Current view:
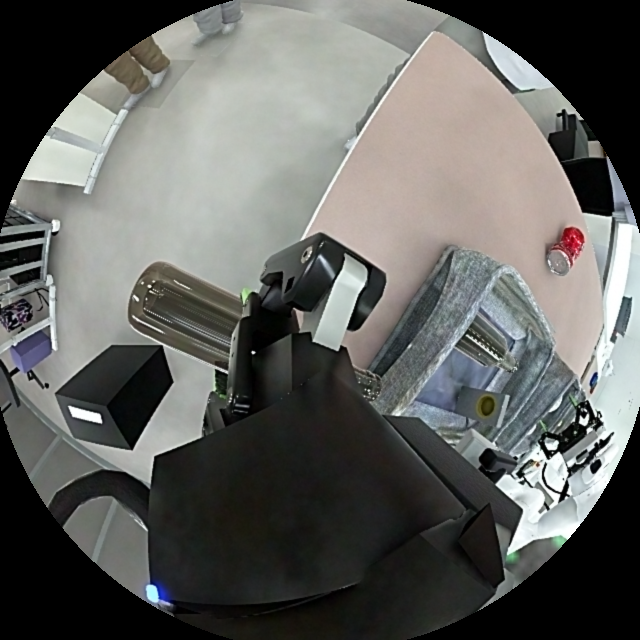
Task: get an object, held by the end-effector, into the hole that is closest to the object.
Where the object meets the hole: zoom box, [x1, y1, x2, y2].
[330, 290, 510, 470]
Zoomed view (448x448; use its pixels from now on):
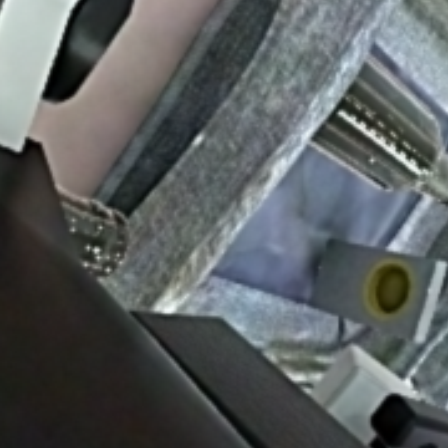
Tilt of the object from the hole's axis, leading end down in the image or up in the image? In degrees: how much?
Hard to tell from this view: somewhere between 19° up and 10° down. A closer look or another angle would help.
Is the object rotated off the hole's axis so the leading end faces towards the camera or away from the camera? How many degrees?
Hard to tell from this view: somewhere between 16° towards and 13° away. A closer look or another angle would help.
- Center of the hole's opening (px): (388, 288)
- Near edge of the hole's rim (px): (408, 292)
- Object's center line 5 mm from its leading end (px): (96, 242)
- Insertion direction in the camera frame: [0.91, 0.33, 0.25]
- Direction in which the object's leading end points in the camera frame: [0.85, 0.40, 0.33]
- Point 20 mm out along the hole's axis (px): (372, 285)
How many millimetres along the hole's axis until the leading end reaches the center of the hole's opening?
Hard to tell from this far: roughly 175 to 211 mm. A closer look would help.
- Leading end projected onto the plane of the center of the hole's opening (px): (385, 301)
